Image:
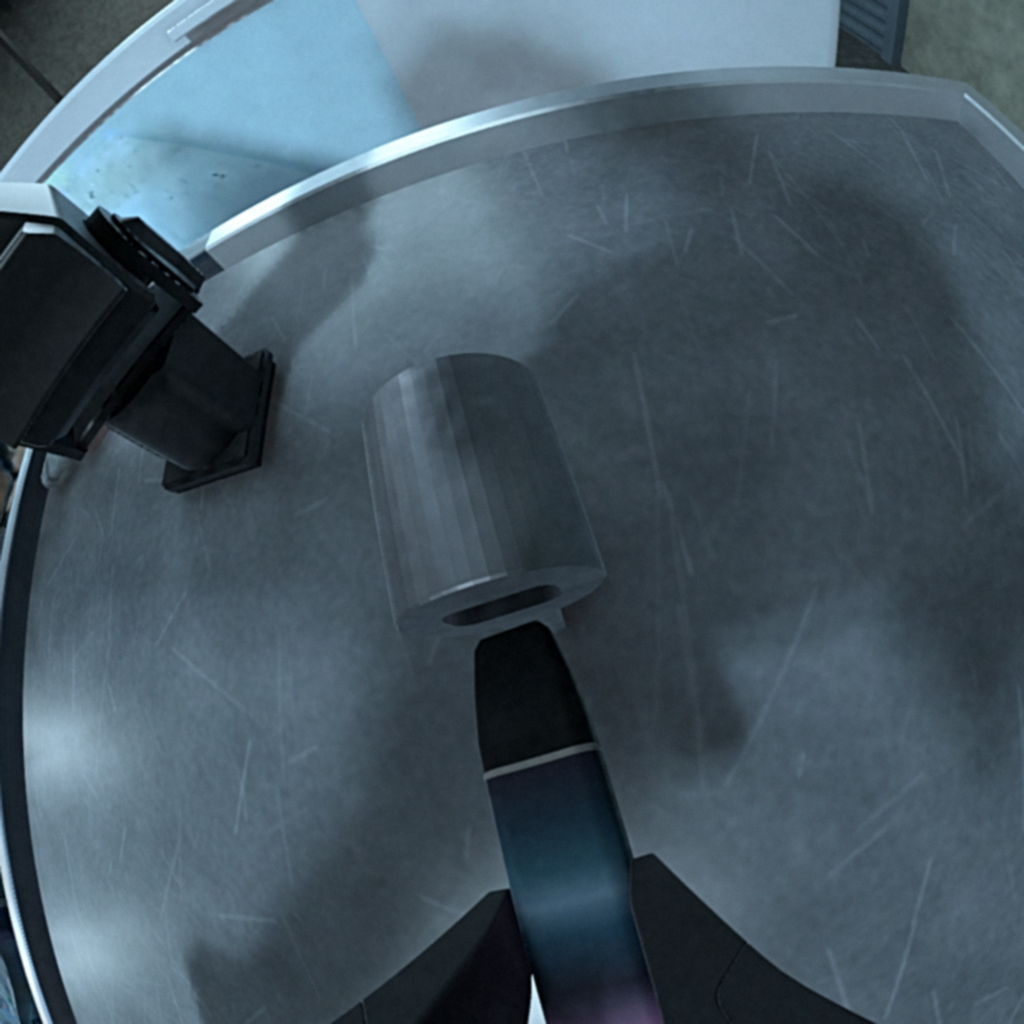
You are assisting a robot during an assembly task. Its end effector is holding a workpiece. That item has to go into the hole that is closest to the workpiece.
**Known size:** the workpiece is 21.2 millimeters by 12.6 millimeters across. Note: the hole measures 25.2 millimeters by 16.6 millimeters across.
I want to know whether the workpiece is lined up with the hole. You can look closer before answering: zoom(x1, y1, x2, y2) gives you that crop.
zoom(280, 514, 790, 1024)
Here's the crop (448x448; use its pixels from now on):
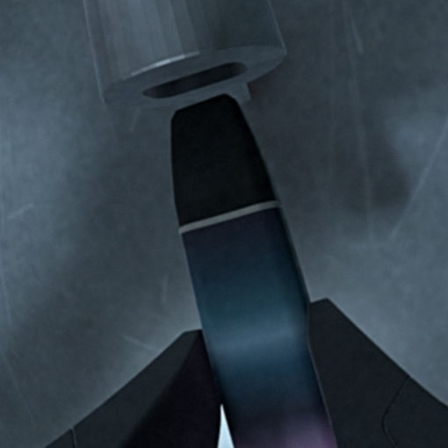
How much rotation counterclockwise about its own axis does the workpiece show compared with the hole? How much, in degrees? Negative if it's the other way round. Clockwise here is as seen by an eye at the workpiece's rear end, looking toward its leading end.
1
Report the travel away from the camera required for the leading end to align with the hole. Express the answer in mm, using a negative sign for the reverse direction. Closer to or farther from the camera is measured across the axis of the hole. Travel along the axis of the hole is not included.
3.6
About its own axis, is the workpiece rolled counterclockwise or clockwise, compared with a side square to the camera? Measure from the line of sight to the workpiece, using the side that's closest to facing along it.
Counterclockwise
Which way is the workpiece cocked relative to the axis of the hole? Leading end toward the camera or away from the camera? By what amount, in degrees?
Away, 14°
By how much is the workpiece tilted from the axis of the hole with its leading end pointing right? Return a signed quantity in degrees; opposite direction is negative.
1
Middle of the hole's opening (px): (195, 81)
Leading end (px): (202, 105)
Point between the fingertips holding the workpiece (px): (255, 337)
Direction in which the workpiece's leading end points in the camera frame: [-0.22, -0.77, 0.60]
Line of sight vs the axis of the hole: 77°
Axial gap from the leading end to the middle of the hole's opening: 6.5 mm
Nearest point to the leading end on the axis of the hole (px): (202, 107)
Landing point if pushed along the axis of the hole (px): (195, 78)
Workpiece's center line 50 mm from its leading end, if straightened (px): (260, 313)
